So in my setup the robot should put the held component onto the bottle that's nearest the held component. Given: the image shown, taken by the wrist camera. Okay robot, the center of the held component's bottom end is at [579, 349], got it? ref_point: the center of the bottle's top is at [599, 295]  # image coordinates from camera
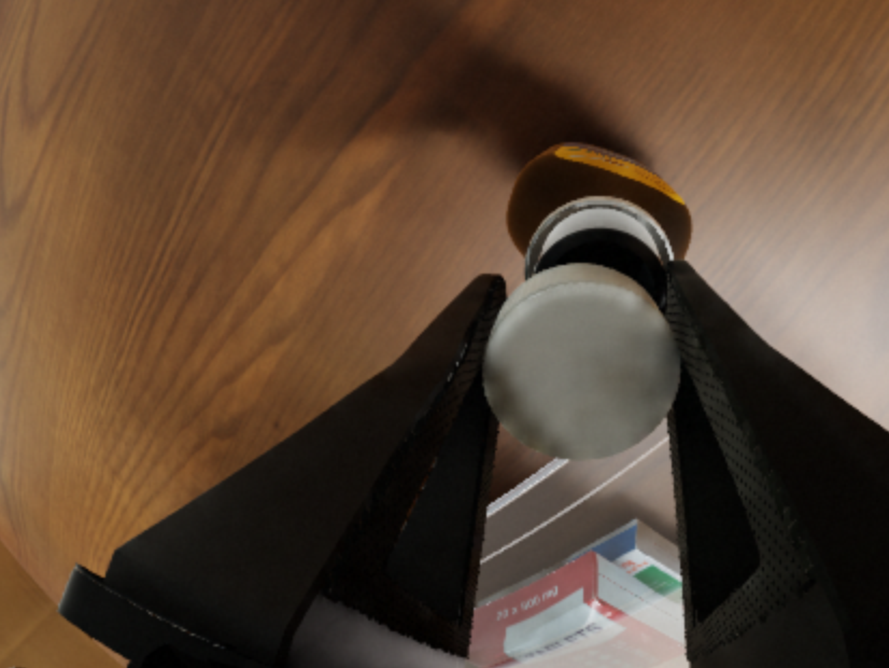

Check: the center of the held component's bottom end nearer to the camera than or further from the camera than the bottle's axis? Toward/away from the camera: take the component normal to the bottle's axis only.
Further

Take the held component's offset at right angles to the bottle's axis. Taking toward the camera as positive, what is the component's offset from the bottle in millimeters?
-8 mm

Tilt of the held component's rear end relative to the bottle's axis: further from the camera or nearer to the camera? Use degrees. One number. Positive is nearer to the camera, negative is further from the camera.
8.0

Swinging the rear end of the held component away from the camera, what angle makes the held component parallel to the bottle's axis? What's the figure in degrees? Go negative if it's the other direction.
8.0

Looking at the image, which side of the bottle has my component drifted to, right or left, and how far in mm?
Left, 3 mm
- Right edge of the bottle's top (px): [670, 297]
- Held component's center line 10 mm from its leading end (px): [581, 369]
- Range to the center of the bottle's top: 9.5 cm
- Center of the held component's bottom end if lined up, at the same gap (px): [599, 305]
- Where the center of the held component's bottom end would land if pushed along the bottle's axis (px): [580, 338]
